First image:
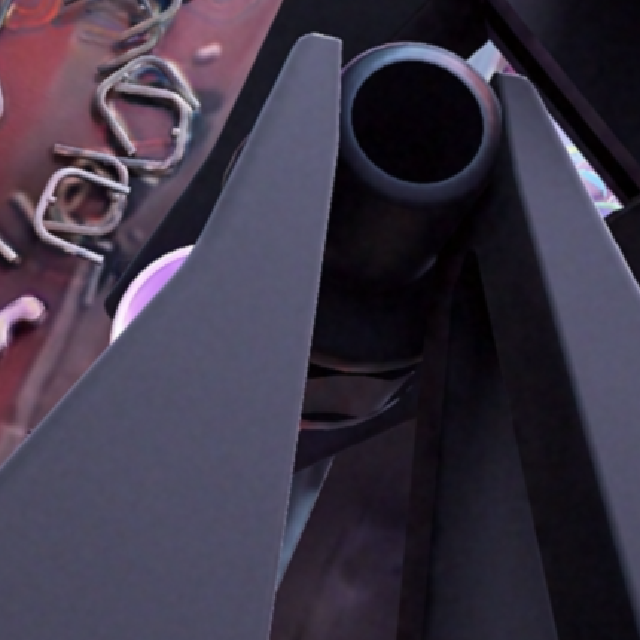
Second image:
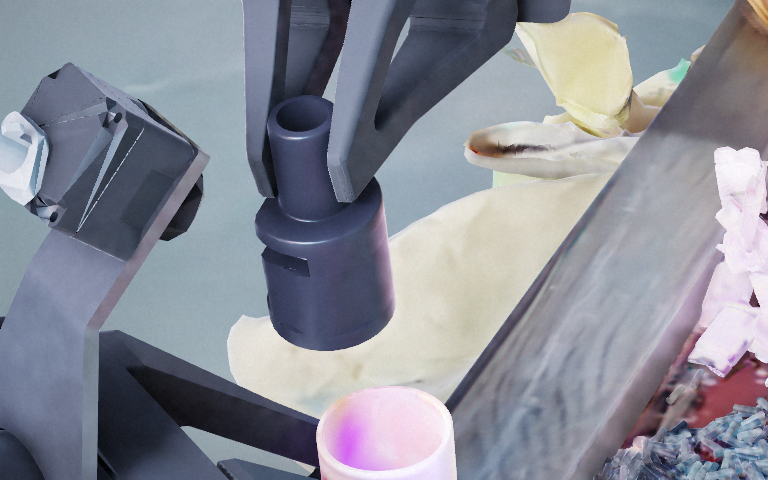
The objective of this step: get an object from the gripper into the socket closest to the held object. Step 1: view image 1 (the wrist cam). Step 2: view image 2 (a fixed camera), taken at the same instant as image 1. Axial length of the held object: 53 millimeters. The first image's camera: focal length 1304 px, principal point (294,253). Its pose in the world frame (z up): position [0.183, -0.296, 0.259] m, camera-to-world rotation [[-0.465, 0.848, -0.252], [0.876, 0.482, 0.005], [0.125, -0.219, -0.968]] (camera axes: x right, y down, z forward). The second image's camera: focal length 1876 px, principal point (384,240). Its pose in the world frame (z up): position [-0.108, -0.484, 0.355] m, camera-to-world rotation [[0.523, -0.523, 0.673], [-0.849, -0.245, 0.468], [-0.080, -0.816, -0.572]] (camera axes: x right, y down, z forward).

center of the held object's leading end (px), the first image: (315,313)
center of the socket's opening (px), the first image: (221,349)
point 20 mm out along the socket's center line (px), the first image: (232,325)
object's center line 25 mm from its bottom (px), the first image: (353,241)
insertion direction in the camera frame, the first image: [-0.13, 0.22, 0.97]
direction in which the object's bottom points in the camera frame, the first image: [-0.14, 0.33, 0.94]
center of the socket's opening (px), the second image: (384,428)
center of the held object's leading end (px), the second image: (333,309)
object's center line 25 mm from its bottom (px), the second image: (319,221)
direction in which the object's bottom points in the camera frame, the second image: [0.10, 0.75, 0.66]
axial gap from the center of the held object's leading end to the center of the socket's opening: 33.5 mm
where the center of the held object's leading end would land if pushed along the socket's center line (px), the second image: (347,427)
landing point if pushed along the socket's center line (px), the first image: (281,355)

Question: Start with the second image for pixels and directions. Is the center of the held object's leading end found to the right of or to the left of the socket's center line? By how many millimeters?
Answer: 8.3 mm left

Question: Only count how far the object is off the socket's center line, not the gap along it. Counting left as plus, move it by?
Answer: -8.3 mm

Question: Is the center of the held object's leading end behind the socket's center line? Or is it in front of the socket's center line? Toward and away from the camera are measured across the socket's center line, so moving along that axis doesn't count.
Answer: behind

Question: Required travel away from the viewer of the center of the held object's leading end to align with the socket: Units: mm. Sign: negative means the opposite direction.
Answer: -1.9

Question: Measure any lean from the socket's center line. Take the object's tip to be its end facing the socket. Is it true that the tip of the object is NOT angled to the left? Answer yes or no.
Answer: yes

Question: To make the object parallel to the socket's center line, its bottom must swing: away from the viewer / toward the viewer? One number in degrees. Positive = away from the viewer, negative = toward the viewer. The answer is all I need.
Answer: -6.2

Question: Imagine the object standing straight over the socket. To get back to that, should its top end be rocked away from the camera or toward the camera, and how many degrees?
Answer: Away from the camera, 6.2 degrees.
